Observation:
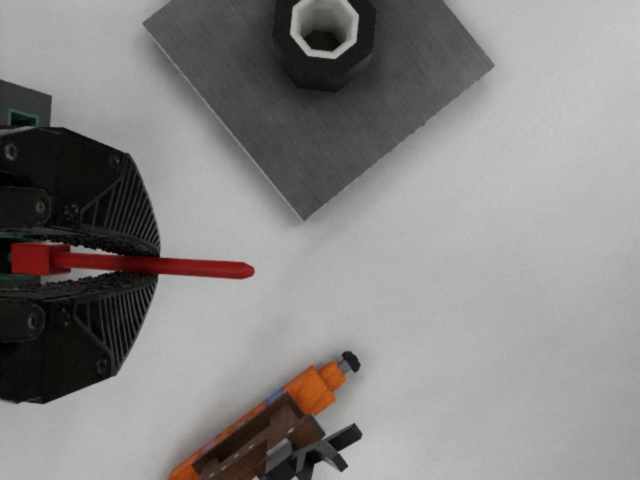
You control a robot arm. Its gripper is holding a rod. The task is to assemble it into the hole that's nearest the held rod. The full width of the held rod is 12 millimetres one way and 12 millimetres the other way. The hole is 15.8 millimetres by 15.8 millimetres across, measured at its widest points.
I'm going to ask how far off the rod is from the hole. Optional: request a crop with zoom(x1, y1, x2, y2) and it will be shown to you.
zoom(0, 190, 110, 300)
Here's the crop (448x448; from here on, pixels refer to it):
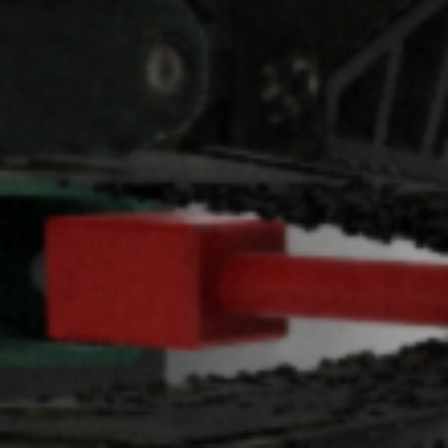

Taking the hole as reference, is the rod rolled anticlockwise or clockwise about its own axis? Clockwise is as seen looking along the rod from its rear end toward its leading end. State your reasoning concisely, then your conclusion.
Across its leading end, its midline runs from (45, 245) to (46, 296)
Matched to the hole, that would run from (47, 245) to (44, 296)
So it's rolled about 5° anticlockwise
So: anticlockwise

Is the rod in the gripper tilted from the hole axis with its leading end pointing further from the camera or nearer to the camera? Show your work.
If it were straight, the rod would be seen about 33° from end-on
It's seen about 38° from end-on
Its rear end leans 38 - 33 = 5° further from the camera, so its leading end points nearer to the camera
So: nearer

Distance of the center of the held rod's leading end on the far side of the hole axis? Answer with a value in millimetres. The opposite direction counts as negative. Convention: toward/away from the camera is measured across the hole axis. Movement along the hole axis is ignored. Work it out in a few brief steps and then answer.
Leading end at (45, 271), hole at (61, 273)
Gap along the axis ≈ 4.6 mm
Pushed straight in, it lands at (17, 269)
Its miss has a component of 43.8 px nearer to the camera
Scale that way ≈ 9.4 px/mm
Offset = 43.8 / 9.4 = 4.7 mm
So: -4.7
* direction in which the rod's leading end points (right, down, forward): [-0.93, -0.03, 0.38]
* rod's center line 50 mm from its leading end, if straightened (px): (387, 295)
